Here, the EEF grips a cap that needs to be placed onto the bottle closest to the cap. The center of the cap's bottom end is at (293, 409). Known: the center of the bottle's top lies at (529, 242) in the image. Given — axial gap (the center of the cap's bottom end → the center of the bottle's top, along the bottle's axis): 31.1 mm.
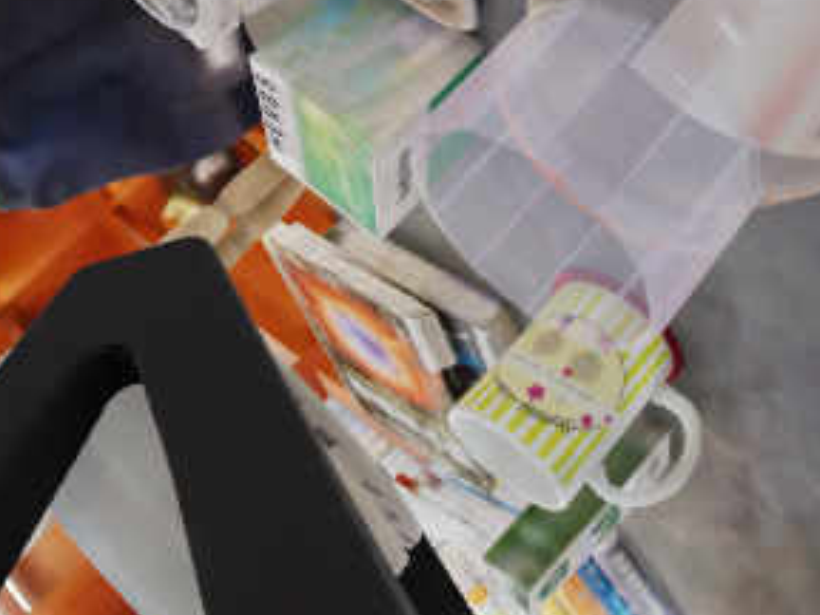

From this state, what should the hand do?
Tilt the cap's rear end 3° to the right, pivoting on its leading end. Shift the cap 6.1 mm to the right and 2.3 mm toward the viewer. Then push it straight on.
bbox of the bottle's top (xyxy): [407, 120, 660, 352]
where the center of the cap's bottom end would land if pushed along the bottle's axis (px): (484, 212)
